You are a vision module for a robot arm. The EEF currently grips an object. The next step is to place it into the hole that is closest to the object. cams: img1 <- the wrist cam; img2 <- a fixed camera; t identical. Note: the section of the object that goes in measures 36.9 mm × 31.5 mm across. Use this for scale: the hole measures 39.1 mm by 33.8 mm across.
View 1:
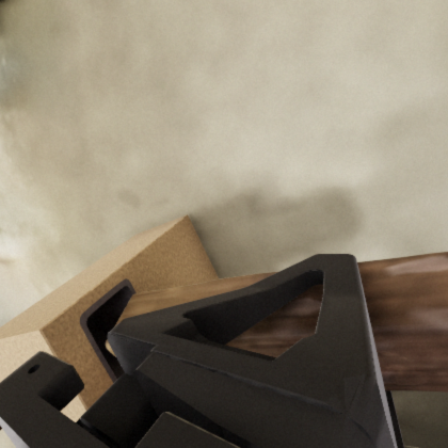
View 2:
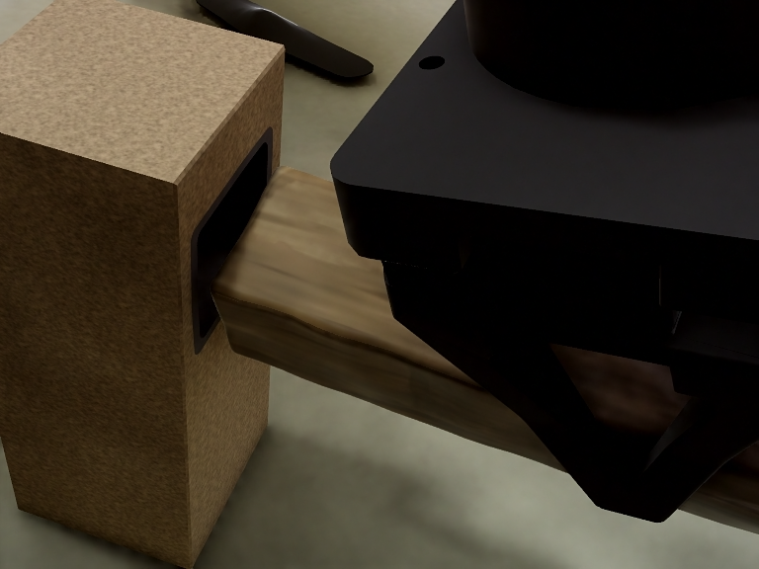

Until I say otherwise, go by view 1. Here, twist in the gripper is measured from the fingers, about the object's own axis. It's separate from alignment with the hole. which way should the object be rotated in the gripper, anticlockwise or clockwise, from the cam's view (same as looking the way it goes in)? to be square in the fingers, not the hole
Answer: clockwise
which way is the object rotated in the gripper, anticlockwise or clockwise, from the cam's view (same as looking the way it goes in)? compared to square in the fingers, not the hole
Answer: anticlockwise
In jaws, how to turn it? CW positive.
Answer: +13°
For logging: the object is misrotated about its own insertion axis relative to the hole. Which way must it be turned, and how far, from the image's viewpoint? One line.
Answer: clockwise 18 degrees
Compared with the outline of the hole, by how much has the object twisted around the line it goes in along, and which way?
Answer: Anticlockwise, 18°.
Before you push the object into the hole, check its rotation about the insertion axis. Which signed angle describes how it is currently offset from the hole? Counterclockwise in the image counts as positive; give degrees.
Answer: +18°
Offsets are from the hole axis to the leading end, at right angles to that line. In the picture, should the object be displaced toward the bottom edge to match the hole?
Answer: No
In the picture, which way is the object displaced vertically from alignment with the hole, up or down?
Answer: Down
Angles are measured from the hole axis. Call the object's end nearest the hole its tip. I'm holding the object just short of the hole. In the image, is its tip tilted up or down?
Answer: Up
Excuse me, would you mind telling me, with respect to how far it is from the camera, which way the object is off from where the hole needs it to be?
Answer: Too far from the camera
